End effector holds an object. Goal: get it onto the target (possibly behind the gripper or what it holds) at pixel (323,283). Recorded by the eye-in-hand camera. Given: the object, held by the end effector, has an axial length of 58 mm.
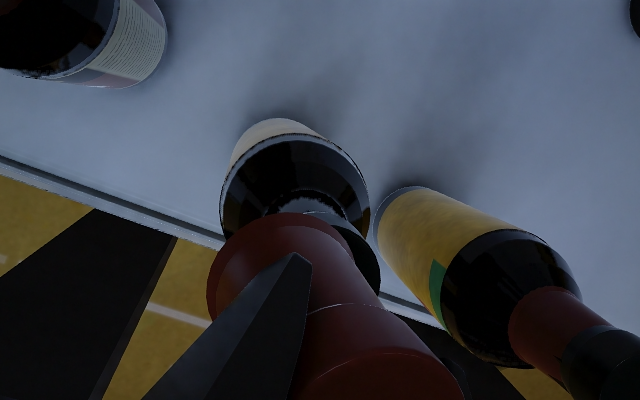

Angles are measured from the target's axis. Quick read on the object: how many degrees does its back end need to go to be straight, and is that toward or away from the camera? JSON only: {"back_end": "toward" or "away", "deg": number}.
{"back_end": "toward", "deg": 6}
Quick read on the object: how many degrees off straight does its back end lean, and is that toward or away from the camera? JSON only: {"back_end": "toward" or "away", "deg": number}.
{"back_end": "away", "deg": 6}
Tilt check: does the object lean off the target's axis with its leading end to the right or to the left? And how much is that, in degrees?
Left, 8°
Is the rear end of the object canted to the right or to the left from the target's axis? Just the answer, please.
Right
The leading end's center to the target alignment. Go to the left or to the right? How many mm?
Right, 10.1 mm
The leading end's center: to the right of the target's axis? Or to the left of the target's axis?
Left
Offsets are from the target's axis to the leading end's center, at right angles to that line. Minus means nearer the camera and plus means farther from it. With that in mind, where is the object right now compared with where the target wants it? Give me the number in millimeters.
-8.2 mm
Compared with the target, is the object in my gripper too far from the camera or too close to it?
It's too close to the camera.
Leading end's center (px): (284, 287)
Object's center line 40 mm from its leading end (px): (337, 379)
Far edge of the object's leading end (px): (305, 352)
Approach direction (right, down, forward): [-0.14, -0.19, 0.97]
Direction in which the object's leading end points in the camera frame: [-0.30, -0.25, 0.92]
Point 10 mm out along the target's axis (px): (329, 297)
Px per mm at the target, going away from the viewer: 3.3
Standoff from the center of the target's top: 14.9 mm
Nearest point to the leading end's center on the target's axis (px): (332, 304)
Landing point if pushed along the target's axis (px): (280, 268)
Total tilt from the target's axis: 10°
